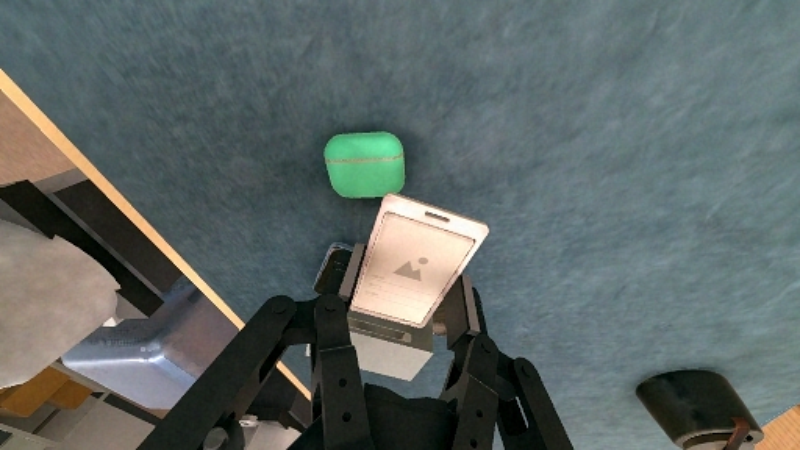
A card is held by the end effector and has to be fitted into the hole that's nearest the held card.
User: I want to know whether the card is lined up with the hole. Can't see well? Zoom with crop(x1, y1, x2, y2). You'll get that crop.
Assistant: crop(240, 120, 480, 360)
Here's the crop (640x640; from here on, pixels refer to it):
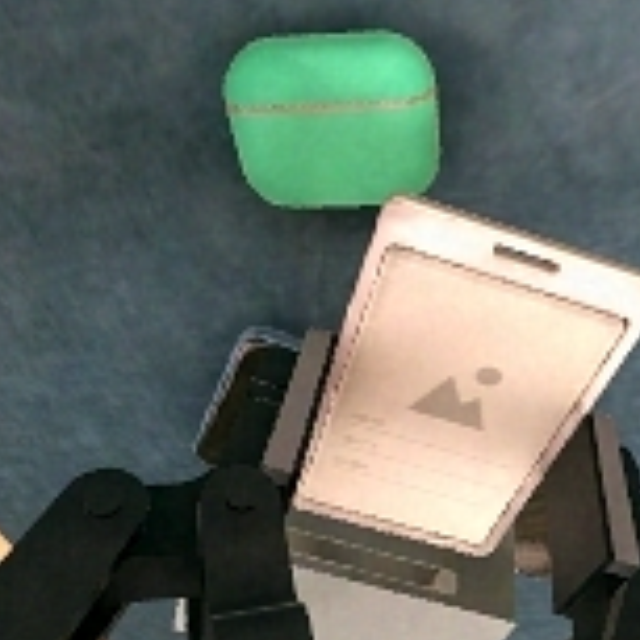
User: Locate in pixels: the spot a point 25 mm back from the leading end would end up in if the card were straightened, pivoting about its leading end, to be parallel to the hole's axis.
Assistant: (416, 468)
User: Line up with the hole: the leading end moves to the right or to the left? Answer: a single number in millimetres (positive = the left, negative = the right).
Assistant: 8
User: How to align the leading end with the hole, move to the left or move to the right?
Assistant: Left
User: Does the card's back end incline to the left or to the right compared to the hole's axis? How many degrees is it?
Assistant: 0.2° right
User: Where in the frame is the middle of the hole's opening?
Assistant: (342, 554)
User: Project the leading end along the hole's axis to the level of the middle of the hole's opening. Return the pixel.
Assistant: (369, 562)
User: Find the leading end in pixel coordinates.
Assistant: (387, 525)
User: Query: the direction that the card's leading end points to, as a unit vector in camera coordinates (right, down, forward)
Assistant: [-0.31, 0.77, 0.56]
